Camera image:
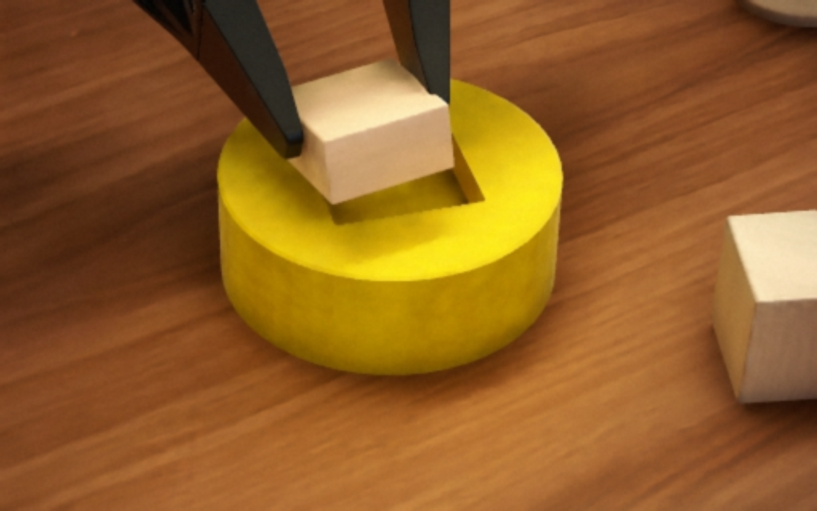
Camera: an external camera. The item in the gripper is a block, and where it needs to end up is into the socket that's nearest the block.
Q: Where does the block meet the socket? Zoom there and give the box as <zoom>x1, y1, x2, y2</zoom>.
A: <zoom>90, 0, 550, 460</zoom>
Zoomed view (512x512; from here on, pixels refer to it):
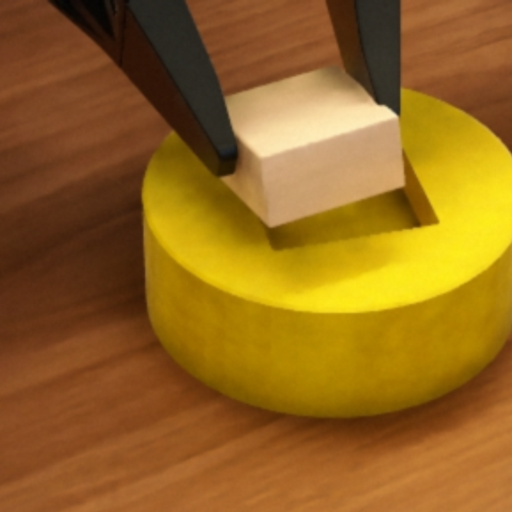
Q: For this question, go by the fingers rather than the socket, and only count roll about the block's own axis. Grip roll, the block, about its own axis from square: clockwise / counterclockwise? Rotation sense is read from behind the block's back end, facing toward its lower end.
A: counterclockwise
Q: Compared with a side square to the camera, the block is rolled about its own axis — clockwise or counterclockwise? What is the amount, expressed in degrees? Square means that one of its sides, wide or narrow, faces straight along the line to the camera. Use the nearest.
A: counterclockwise, 21°
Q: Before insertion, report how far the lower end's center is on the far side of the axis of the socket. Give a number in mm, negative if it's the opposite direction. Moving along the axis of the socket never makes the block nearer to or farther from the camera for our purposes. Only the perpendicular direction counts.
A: -9.3
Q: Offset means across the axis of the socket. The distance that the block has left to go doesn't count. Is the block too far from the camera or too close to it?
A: Too close to the camera, by 9.3 mm.
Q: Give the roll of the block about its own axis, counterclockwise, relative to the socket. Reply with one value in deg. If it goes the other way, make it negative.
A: 9
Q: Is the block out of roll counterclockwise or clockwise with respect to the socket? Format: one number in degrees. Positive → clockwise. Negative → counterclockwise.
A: -9
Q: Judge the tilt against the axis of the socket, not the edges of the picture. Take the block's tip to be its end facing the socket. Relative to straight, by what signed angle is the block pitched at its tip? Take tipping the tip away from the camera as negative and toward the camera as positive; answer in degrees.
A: +9°
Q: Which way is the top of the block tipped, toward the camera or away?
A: away
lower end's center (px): x=308, y=179
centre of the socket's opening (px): x=334, y=187
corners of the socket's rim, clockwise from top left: x=230, y=151, x=391, y=126, x=440, y=223, x=272, y=251
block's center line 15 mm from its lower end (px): x=299, y=110
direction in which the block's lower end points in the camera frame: [0.10, 0.86, 0.50]
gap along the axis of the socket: 8.9 mm
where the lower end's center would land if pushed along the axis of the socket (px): x=307, y=215
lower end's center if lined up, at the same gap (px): x=334, y=151
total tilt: 11°
